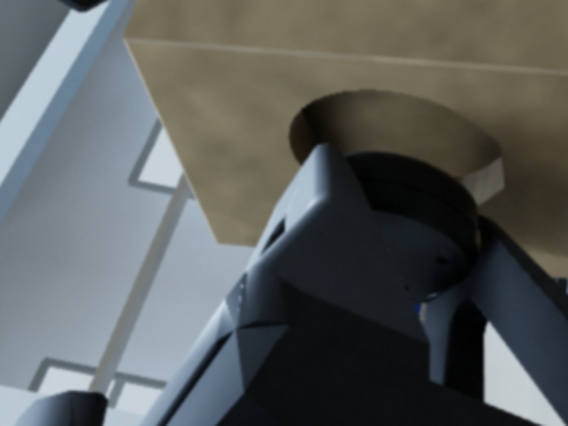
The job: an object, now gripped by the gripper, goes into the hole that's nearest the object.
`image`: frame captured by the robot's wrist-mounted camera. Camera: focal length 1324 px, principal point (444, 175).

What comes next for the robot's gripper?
It's lined up and straight, so push it straight in.
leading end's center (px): (393, 189)
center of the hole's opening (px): (397, 157)
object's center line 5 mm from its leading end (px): (387, 216)
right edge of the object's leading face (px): (472, 207)
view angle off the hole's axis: 57 degrees
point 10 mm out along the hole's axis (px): (386, 209)
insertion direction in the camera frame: [0.17, -0.82, 0.54]
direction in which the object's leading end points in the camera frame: [0.16, -0.83, 0.54]
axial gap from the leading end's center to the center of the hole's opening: 6.3 mm
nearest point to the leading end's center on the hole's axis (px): (390, 189)
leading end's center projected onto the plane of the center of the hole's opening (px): (400, 156)
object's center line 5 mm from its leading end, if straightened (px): (386, 216)
